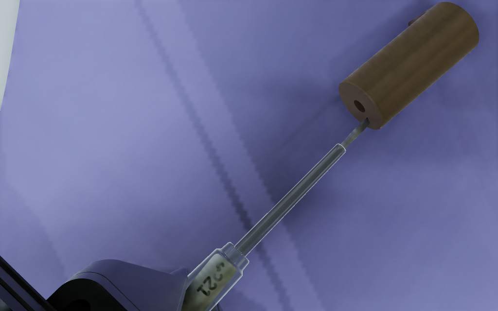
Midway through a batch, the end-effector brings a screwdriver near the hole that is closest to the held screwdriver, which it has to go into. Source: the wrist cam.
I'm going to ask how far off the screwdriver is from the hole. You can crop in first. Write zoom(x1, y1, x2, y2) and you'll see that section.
zoom(290, 60, 420, 190)
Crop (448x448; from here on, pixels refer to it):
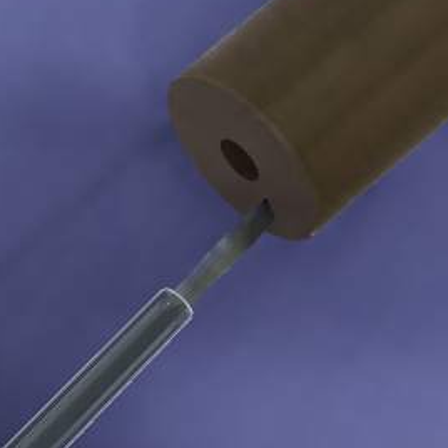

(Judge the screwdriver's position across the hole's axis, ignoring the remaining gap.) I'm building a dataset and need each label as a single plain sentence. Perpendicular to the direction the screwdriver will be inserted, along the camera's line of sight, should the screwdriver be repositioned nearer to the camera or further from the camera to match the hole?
It should be repositioned further from the camera.

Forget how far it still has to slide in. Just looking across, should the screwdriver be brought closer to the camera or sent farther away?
farther away

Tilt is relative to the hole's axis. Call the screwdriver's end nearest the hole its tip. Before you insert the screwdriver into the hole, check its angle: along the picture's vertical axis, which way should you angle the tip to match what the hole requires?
Down

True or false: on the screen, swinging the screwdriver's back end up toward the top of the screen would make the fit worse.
False
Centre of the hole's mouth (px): [239, 160]
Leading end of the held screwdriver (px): [270, 208]
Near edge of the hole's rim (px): [247, 152]
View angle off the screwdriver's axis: 67.8°
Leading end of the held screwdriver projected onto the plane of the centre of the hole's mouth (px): [288, 192]
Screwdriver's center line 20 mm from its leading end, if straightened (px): [130, 326]
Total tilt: 5.0°
